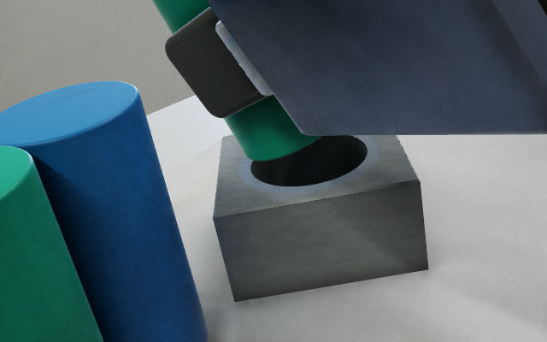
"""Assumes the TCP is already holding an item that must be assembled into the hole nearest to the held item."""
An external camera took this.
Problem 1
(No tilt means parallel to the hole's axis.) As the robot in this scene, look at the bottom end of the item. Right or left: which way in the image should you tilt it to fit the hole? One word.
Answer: left
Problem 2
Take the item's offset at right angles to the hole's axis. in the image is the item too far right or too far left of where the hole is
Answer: too far left
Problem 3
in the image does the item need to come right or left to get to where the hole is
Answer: right
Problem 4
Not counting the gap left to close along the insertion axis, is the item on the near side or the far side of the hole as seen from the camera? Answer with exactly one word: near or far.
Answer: far
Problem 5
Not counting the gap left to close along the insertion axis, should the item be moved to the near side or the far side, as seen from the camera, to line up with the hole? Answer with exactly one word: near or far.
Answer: near
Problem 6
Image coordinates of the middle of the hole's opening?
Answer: (308, 157)
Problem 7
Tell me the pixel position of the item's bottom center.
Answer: (295, 128)
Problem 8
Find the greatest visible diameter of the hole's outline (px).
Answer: 118 px
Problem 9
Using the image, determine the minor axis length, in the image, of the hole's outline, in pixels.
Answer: 50 px
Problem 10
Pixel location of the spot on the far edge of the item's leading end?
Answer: (292, 108)
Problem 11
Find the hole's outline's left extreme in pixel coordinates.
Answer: (250, 168)
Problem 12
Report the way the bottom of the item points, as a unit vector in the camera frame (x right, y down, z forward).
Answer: [0.47, 0.79, 0.39]
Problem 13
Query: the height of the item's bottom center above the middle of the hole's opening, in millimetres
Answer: 8 mm
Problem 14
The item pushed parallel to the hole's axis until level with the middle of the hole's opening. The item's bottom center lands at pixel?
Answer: (301, 156)
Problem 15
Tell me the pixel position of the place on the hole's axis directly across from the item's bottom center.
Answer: (303, 128)
